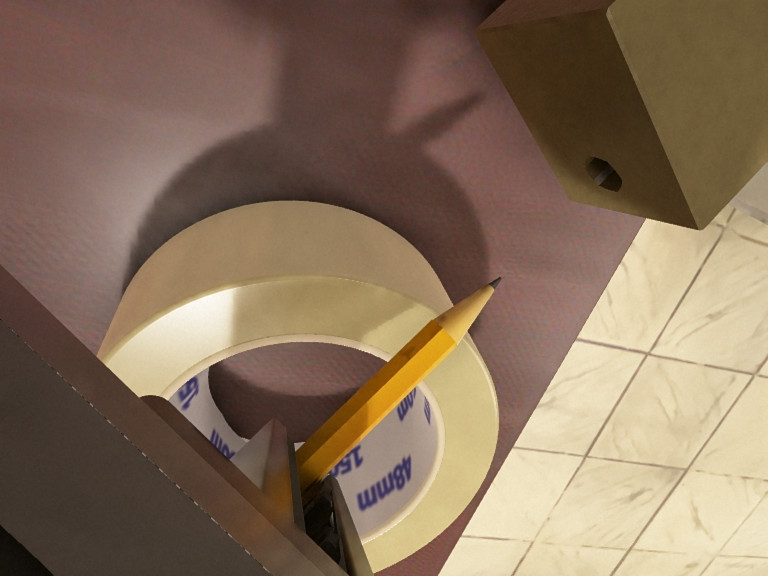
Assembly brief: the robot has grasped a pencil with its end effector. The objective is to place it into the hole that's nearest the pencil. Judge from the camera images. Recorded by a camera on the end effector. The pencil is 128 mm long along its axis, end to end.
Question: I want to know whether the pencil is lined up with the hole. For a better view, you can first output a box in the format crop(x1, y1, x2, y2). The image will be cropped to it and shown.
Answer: crop(390, 60, 670, 340)
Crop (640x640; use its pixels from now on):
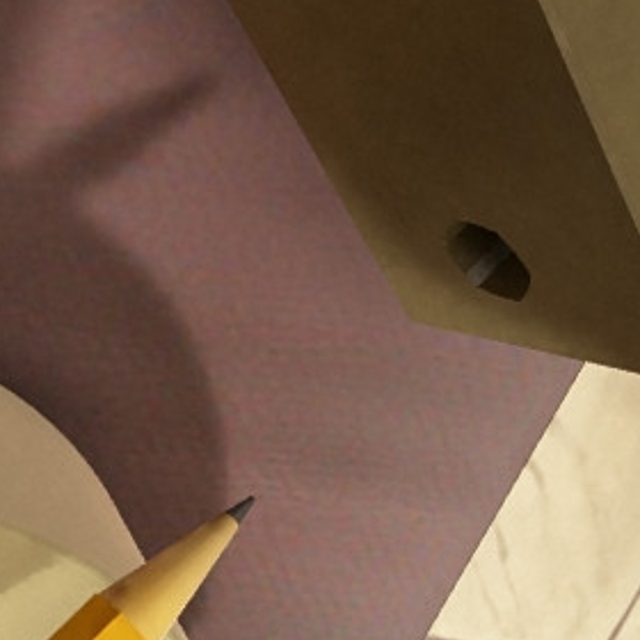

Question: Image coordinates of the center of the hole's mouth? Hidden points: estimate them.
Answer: (486, 260)

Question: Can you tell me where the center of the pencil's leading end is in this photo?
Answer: (253, 497)

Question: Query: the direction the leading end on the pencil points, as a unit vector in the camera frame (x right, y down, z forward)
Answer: [0.72, -0.68, 0.11]

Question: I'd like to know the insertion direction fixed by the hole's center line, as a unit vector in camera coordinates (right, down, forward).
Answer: [0.71, -0.70, 0.10]

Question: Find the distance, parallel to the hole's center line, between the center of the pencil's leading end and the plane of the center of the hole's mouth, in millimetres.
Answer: 34.8 mm

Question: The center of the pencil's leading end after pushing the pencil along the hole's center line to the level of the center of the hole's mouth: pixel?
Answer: (500, 245)

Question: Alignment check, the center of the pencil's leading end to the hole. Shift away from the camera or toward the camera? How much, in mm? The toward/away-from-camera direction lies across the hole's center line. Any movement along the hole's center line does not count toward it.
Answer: away, 4.1 mm

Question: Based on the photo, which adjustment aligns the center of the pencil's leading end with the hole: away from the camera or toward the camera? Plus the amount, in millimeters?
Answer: away, 4.1 mm
